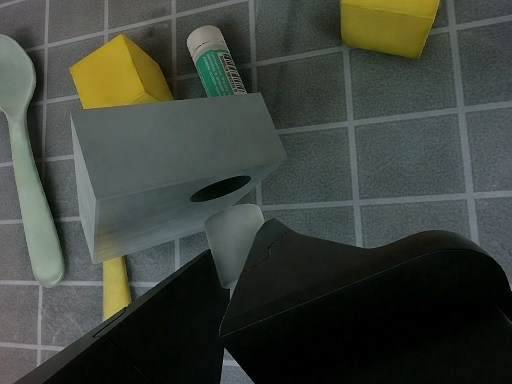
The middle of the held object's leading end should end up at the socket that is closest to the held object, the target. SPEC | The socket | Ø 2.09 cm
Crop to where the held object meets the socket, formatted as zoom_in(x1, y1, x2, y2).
zoom_in(150, 150, 280, 280)
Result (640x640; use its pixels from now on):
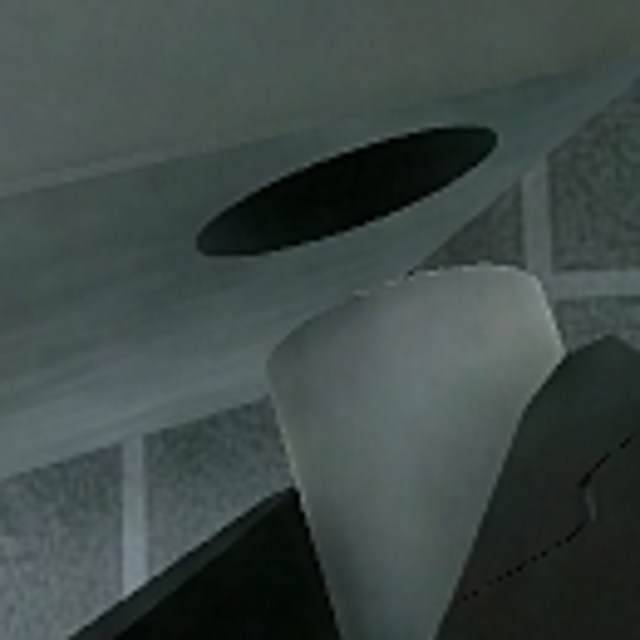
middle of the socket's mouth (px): (348, 194)
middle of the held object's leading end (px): (403, 329)
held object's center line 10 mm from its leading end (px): (446, 469)
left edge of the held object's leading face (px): (262, 374)
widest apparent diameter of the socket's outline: 321 px
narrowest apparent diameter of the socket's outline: 74 px
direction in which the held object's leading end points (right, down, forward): [-0.31, -0.88, 0.37]
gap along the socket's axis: 9.0 mm
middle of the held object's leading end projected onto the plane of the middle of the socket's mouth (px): (358, 207)
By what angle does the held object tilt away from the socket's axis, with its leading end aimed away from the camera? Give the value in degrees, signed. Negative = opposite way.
10
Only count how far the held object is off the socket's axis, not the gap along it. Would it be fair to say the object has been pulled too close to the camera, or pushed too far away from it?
pushed
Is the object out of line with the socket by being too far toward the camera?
No
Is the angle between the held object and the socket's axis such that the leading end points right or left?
right
